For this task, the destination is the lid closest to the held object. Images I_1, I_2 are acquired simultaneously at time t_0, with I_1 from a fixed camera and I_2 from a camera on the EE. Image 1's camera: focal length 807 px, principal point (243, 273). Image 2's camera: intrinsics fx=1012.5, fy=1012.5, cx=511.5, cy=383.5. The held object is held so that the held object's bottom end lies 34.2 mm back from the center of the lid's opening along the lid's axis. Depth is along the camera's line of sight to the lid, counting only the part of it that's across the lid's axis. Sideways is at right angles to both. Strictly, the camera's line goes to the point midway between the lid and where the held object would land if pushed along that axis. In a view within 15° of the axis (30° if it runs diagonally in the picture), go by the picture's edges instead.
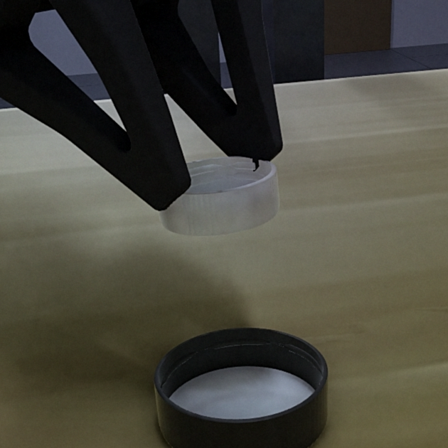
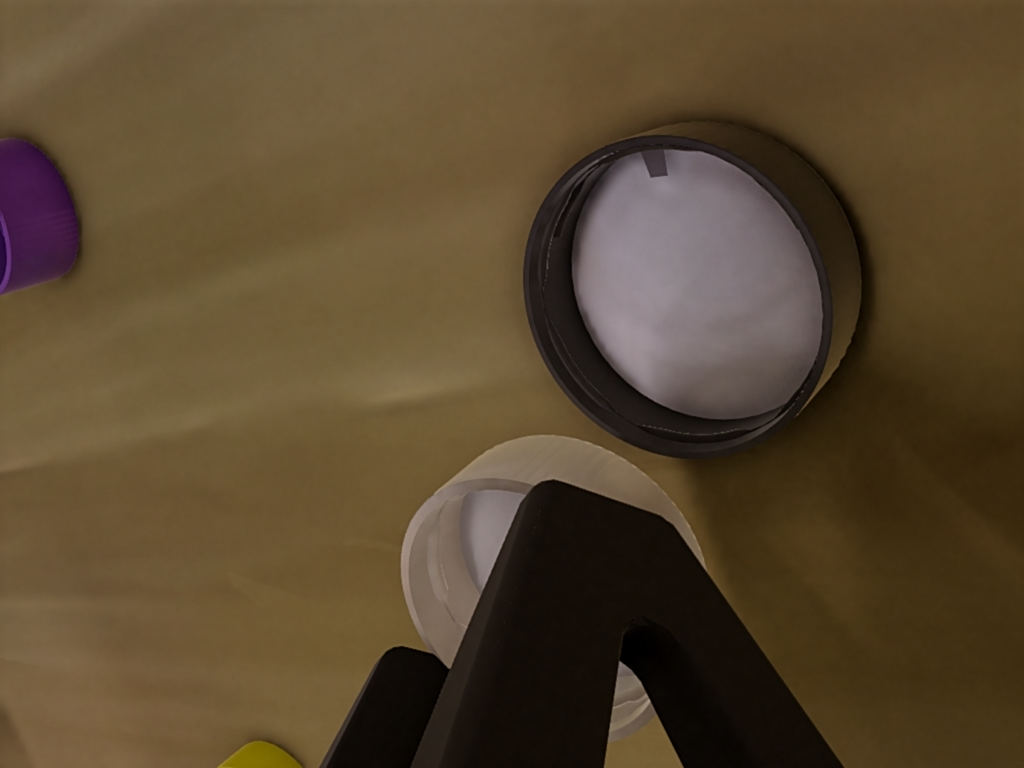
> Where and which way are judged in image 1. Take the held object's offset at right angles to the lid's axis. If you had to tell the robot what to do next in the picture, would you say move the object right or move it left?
I'd say move it right.
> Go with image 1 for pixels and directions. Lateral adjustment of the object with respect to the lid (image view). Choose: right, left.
Right
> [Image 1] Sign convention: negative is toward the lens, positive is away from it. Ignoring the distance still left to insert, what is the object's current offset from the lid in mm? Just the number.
18
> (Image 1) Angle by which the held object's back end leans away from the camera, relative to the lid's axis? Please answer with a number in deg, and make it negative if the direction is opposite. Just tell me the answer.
2
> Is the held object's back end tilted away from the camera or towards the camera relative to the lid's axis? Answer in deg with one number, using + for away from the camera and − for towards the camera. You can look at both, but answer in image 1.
2
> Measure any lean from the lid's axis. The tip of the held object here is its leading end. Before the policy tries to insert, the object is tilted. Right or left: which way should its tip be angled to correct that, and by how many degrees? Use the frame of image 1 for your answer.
Left, 3 degrees
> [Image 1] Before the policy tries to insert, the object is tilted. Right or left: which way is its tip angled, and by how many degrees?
Right, 3 degrees
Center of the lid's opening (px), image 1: (240, 370)
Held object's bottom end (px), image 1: (220, 215)
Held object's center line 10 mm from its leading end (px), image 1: (215, 177)
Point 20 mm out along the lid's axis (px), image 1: (236, 298)
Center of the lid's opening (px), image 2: (663, 305)
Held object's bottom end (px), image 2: (576, 560)
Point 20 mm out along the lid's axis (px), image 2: (589, 354)
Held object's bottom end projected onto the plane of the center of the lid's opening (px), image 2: (703, 438)
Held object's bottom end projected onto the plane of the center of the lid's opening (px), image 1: (227, 334)
